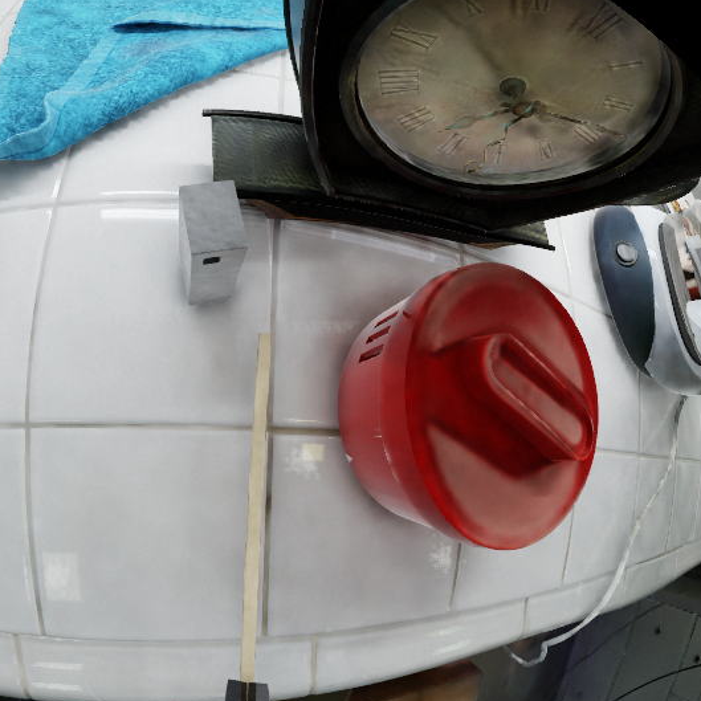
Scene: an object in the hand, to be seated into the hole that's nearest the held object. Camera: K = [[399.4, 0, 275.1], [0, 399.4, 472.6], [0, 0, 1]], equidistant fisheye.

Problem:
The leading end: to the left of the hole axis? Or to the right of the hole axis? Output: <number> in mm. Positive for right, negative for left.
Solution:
12.7
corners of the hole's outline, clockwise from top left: (203,258), (221,256), (219,262), (202,264)
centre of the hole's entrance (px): (211,260)

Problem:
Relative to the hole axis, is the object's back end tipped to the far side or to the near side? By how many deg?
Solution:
14° to the near side

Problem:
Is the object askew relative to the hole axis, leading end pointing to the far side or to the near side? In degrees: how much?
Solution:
14° to the far side
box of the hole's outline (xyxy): [202, 256, 221, 264]

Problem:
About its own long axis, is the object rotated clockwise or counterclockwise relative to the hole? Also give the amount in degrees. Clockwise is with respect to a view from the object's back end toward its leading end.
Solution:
Can't tell exactly from this view: probably between 31° clockwise and 17° counterclockwise. A closer look or another angle would help.

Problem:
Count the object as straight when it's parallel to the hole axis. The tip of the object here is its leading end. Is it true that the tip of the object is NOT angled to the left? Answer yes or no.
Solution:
yes

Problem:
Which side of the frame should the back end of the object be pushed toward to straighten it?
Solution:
Right
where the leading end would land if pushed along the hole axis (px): (249,262)
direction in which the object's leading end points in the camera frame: [0.05, -0.99, 0.11]

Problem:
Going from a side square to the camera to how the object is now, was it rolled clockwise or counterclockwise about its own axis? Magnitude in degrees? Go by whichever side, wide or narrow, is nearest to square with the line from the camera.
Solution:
Hard to tell from this view: somewhere between 31° clockwise and 18° counterclockwise. A closer look or another angle would help.

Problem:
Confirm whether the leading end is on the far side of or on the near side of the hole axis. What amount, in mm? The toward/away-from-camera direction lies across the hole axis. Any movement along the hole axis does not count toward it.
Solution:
8.8 mm to the far side

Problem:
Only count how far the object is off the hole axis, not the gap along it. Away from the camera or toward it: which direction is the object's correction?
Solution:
Toward the camera.
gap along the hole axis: 28.6 mm
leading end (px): (265,335)
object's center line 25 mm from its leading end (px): (260,403)
